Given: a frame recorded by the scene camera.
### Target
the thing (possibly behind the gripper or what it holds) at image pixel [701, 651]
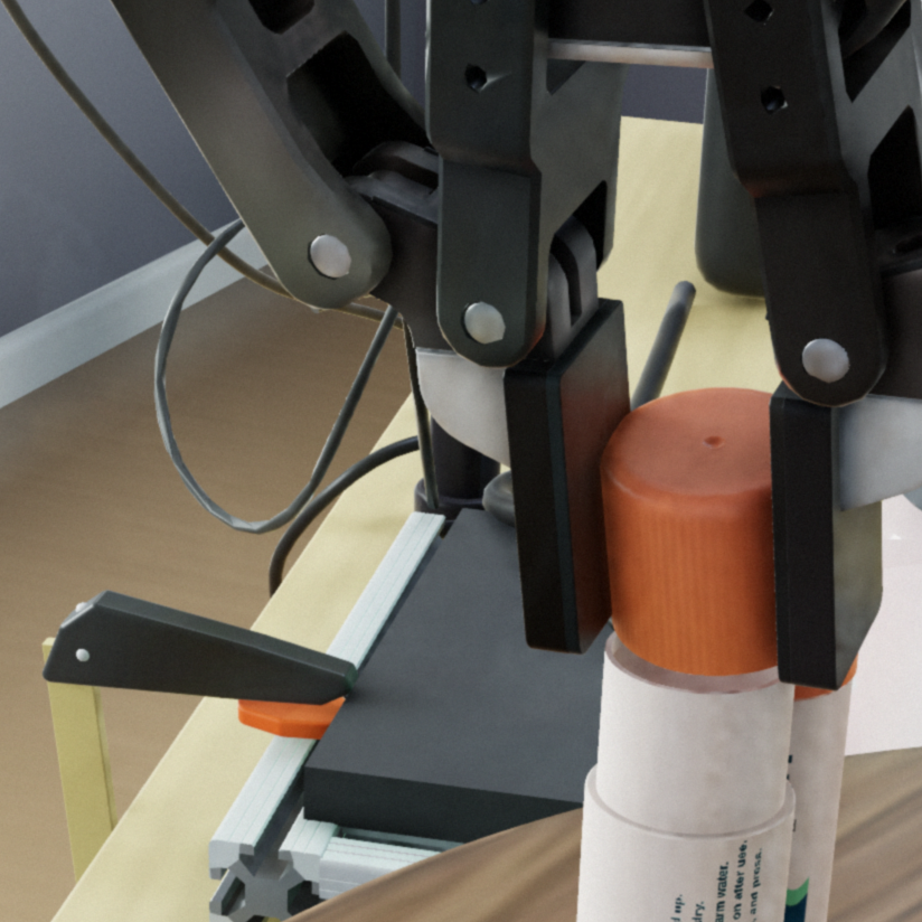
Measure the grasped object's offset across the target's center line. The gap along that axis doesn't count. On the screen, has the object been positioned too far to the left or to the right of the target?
It has been positioned too far to the right.

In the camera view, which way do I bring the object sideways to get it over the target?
To the left

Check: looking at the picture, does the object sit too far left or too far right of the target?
Too far right

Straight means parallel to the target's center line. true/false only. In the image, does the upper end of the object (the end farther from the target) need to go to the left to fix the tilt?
false

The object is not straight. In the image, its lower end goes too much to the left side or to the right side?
right

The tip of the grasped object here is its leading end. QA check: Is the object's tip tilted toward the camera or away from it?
The tip is tilted 12° away from the camera.

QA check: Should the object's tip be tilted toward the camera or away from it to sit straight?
The tip should be tilted 12° toward the camera.
